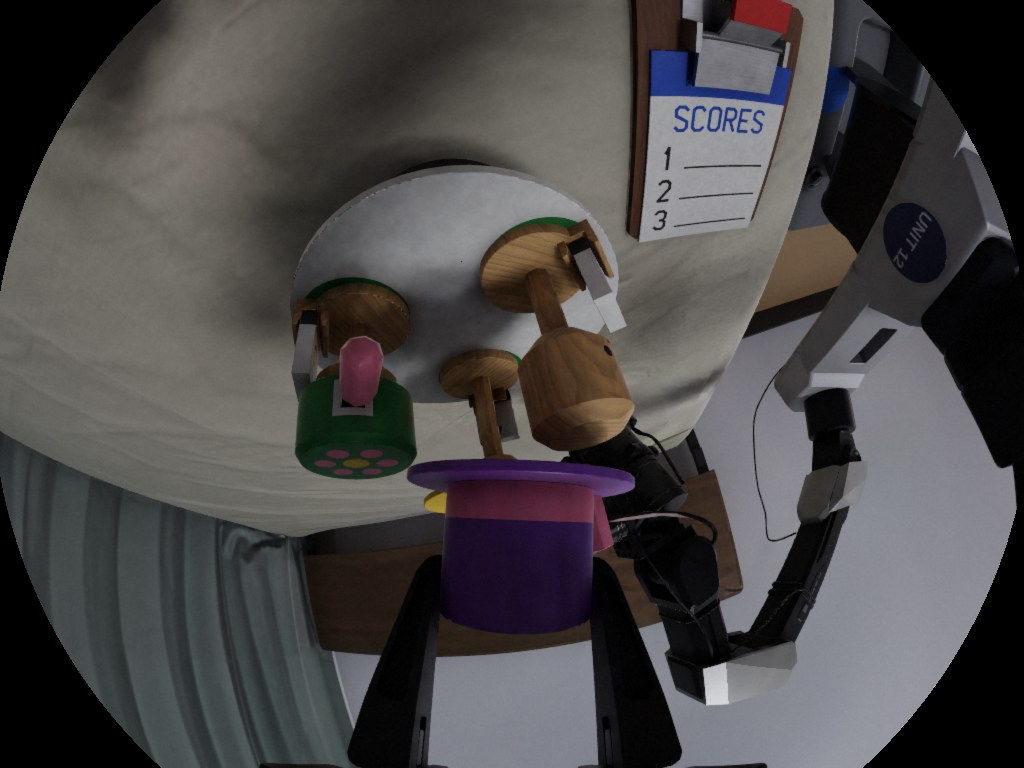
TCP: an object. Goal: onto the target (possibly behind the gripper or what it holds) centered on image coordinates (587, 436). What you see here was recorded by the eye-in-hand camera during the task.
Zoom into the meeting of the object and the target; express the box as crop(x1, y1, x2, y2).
crop(320, 360, 710, 750)
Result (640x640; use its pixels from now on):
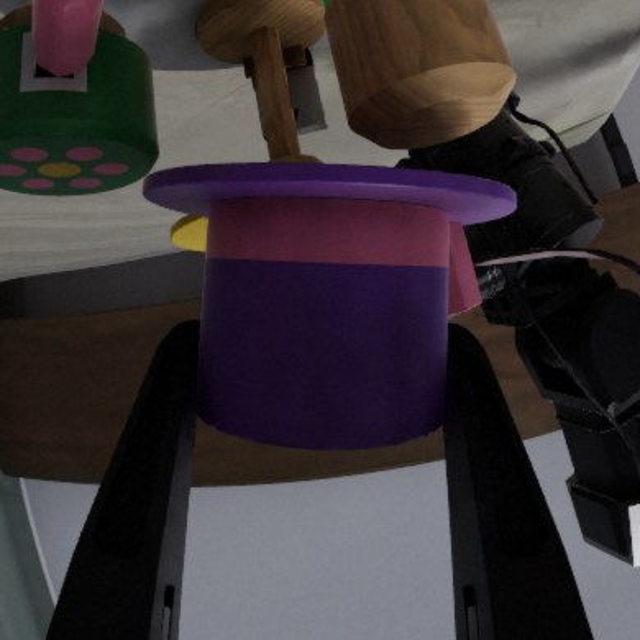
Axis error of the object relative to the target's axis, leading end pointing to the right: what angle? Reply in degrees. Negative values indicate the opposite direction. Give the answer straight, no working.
+14
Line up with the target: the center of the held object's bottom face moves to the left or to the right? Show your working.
Leading end at [329, 200], target at [439, 125]
Gap along the axis ≈ 10.3 mm
Pushed straight on, it lands at [319, 154]
Its miss has a component of 123.7 px to the left
Scale that way ≈ 4.71 px/mm
Offset = 123.7 / 4.71 = 26.3 mm
So: right
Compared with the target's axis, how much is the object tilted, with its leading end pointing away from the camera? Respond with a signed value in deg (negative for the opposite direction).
-3
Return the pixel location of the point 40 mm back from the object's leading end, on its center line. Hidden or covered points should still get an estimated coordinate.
[321, 391]
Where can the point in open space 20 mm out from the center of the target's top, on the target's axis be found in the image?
[464, 214]
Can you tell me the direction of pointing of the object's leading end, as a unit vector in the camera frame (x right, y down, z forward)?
[0.04, -0.91, 0.40]
